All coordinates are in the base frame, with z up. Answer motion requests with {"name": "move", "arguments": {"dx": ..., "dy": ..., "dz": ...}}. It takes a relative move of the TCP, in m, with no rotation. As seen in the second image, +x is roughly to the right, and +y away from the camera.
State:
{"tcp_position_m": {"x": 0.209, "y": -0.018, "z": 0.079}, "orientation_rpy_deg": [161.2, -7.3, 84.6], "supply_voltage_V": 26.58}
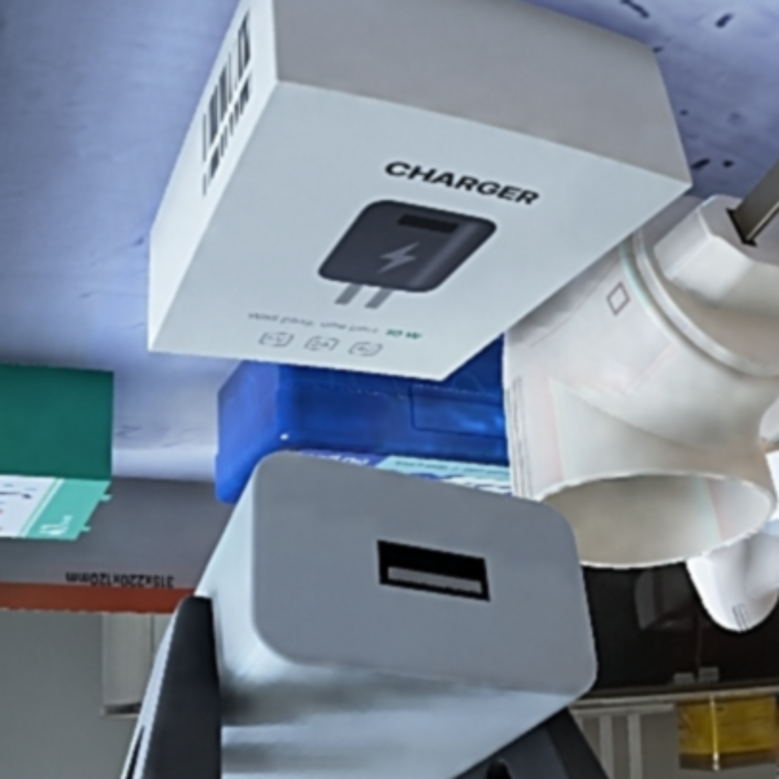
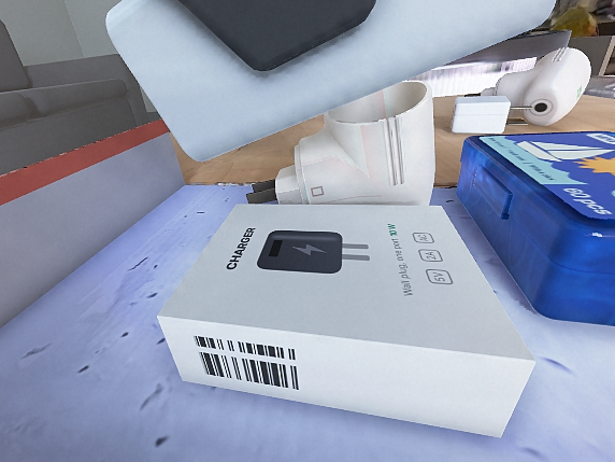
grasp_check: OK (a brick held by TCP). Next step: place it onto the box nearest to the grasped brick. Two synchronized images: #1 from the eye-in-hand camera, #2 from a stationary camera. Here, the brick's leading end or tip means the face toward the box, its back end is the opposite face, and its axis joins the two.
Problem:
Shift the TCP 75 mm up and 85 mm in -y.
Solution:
{"name": "move", "arguments": {"dx": 0.000, "dy": -0.085, "dz": 0.075}}

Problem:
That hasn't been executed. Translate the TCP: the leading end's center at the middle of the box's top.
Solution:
{"name": "move", "arguments": {"dx": -0.002, "dy": 0.007, "dz": -0.044}}
